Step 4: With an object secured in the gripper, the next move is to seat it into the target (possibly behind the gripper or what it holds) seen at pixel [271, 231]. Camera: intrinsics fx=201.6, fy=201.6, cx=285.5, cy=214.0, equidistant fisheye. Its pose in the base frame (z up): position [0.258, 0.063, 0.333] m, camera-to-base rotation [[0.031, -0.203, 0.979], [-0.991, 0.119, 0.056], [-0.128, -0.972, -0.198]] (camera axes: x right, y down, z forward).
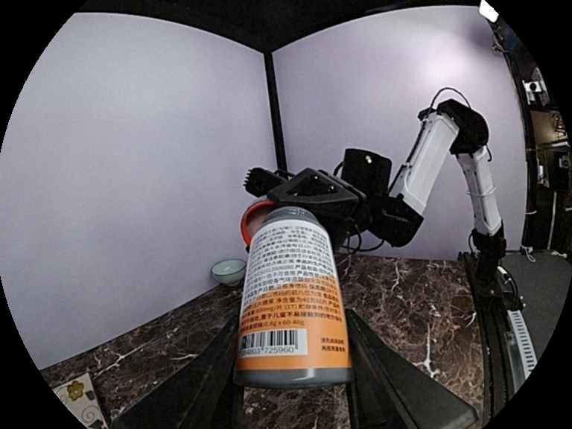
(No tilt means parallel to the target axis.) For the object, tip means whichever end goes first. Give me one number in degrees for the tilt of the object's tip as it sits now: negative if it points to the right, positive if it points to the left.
+2°
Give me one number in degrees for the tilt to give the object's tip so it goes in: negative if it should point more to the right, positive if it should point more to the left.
-2°
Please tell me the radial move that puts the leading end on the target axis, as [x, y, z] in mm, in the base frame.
[1.2, 15.6, -5.9]
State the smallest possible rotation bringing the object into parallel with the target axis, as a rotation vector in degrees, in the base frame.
[0, 15, 1]
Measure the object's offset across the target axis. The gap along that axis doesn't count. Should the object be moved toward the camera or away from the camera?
away from the camera
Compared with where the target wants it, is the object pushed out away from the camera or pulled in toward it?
Pulled in
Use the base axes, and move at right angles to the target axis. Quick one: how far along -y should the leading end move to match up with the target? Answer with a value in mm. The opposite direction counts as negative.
-15.6
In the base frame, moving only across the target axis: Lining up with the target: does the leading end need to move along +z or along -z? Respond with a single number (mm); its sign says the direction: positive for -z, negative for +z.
5.9
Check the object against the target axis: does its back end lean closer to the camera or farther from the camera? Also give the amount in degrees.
Farther, 15°
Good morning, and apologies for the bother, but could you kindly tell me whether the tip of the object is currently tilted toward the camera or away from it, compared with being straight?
Toward
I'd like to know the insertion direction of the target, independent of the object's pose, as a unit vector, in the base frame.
[0.98, 0.00, 0.20]
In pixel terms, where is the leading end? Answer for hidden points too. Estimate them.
(290, 229)
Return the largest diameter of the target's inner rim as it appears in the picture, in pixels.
58 px
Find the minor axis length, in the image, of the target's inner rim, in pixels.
50 px
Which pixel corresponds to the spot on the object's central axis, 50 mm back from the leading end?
(291, 289)
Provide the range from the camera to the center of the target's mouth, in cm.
16.1 cm
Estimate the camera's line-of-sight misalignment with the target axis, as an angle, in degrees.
28°
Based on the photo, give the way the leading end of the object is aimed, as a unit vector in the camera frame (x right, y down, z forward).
[0.00, -0.62, 0.79]
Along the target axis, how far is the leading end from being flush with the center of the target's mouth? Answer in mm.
11.5 mm
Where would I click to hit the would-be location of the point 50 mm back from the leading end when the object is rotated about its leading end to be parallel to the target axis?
(291, 273)
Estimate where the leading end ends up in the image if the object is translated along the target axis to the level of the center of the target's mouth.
(290, 222)
